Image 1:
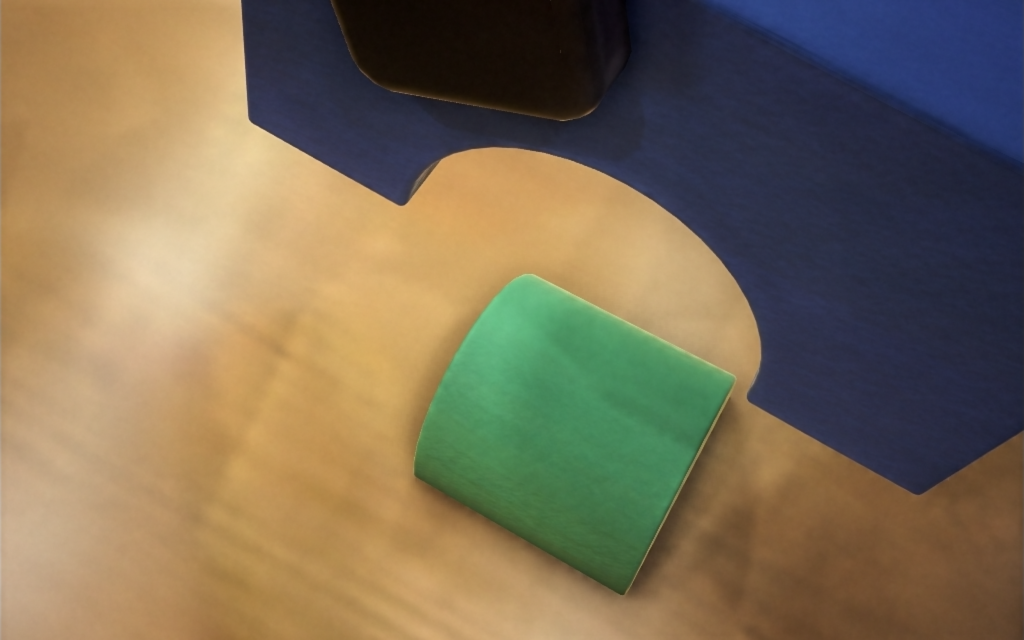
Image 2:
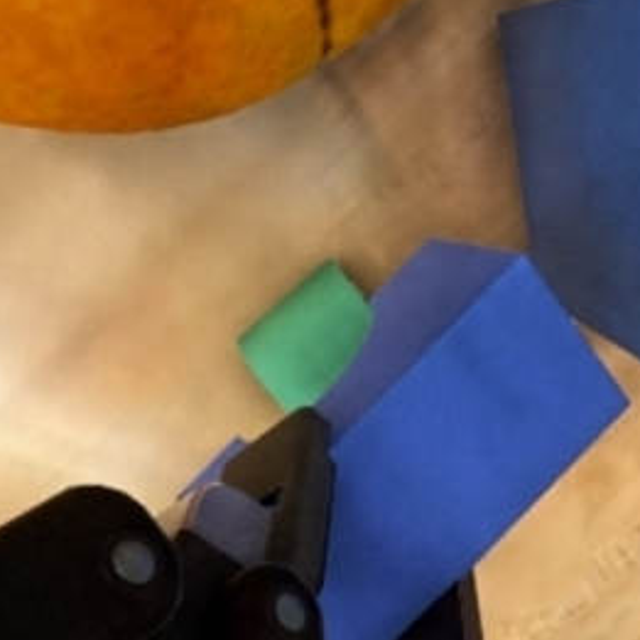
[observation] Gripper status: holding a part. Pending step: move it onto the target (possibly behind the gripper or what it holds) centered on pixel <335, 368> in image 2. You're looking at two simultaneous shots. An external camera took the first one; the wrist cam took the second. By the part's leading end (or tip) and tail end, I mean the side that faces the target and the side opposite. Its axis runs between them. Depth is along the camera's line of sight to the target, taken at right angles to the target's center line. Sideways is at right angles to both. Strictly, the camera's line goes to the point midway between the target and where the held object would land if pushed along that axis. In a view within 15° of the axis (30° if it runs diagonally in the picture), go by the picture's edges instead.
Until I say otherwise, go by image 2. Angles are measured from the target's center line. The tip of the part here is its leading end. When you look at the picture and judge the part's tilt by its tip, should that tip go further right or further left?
The tip should go further right.

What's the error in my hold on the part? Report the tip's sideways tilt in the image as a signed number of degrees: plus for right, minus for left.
-8°

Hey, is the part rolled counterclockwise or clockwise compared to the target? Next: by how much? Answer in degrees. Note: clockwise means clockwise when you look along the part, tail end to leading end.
counterclockwise, 2°

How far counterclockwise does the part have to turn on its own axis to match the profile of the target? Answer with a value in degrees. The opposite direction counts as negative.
-2
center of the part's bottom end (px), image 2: [360, 423]
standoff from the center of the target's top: 38 mm
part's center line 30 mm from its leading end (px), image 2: [409, 476]
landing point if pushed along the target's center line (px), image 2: [332, 362]

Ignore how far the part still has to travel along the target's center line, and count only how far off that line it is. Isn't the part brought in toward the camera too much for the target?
Yes

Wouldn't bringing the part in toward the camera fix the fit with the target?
No
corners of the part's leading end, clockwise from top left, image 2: [429, 235], [525, 356], [299, 588], [173, 498]
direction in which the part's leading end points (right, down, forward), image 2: [-0.35, -0.34, 0.87]
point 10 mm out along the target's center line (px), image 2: [341, 382]

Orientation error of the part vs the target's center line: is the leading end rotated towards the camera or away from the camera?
away

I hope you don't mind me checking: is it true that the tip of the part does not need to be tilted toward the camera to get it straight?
No
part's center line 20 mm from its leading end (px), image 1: [711, 47]
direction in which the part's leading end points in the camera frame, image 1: [-0.19, 0.49, 0.85]
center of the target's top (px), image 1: [591, 369]
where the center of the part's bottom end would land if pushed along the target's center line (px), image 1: [601, 361]
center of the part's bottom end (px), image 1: [644, 182]
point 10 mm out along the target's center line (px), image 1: [600, 330]

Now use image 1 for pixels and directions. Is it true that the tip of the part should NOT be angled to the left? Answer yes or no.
yes

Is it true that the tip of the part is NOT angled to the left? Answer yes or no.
no
